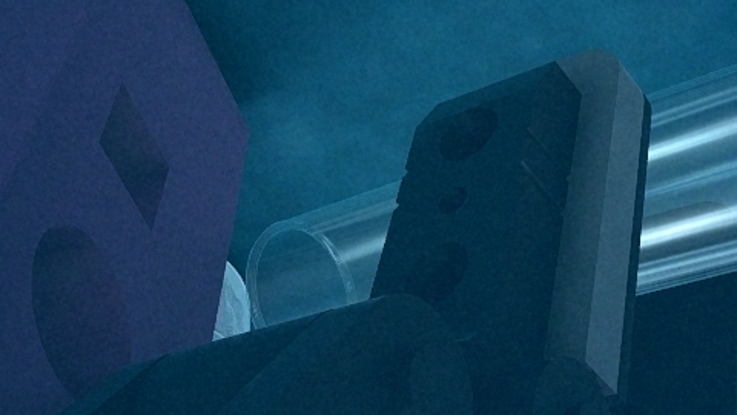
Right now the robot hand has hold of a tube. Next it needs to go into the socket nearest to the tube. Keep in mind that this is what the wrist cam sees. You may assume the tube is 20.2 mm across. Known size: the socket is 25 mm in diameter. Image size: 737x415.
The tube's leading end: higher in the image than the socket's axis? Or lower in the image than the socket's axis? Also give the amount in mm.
lower, 5.2 mm

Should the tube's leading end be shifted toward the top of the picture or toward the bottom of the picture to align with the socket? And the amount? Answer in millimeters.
up, 5.2 mm

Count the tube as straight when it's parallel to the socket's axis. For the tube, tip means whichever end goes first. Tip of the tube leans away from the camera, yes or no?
Yes

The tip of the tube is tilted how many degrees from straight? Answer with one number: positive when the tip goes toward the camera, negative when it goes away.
-24°
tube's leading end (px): [300, 297]
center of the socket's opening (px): [84, 315]
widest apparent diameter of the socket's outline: 192 px
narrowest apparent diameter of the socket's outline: 91 px
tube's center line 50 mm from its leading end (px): [650, 193]
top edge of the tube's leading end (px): [279, 221]
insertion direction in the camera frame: [-0.96, 0.27, 0.11]
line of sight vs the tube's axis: 49°
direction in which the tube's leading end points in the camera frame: [-0.81, 0.29, 0.50]
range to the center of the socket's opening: 16.1 cm
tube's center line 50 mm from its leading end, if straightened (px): [682, 192]
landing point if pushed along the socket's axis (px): [93, 354]
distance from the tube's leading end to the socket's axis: 5.2 mm
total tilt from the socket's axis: 24°
